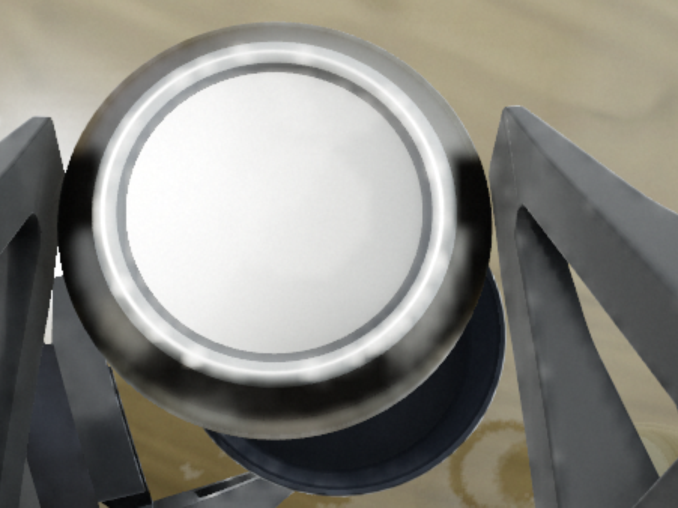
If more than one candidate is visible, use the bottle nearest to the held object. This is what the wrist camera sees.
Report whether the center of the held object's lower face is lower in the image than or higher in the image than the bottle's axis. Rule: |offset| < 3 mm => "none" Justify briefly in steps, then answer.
Bottom at [274, 226], bottle at [342, 334]
Gap along the axis ≈ 26.1 mm
Pushed straight on, it lands at [274, 259]
Its miss has a component of 75.4 px toward the top of the picture
Scale that way ≈ 5.41 px/mm
Offset = 75.4 / 5.41 = 13.9 mm
Answer: Higher
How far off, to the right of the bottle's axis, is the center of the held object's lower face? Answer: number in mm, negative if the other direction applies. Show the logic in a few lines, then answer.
Bottom at [274, 226], bottle at [342, 334]
Gap along the axis ≈ 26.1 mm
Pushed straight on, it lands at [274, 259]
Its miss has a component of 67.4 px left
Scale that way ≈ 5.66 px/mm
Offset = 67.4 / 5.66 = 11.9 mm
Answer: -11.9
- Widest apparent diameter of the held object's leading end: 422 px
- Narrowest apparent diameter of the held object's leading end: 399 px
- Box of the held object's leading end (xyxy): [64, 38, 486, 437]
